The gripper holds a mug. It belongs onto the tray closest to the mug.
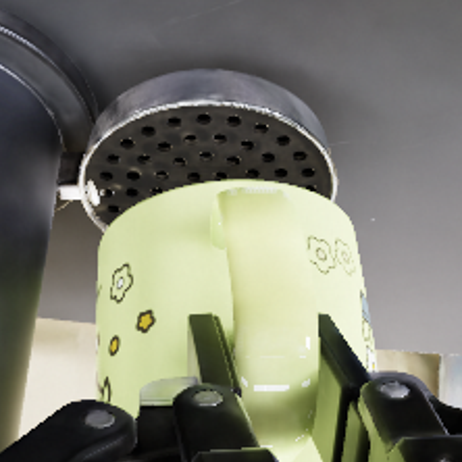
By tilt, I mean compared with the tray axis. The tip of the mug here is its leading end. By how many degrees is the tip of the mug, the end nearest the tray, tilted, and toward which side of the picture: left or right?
4° to the left

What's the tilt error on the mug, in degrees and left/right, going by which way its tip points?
4° left

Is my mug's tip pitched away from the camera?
No.

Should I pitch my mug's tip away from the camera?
Yes.

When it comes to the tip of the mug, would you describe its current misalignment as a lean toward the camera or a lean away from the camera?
Toward

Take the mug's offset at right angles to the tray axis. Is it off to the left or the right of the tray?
right
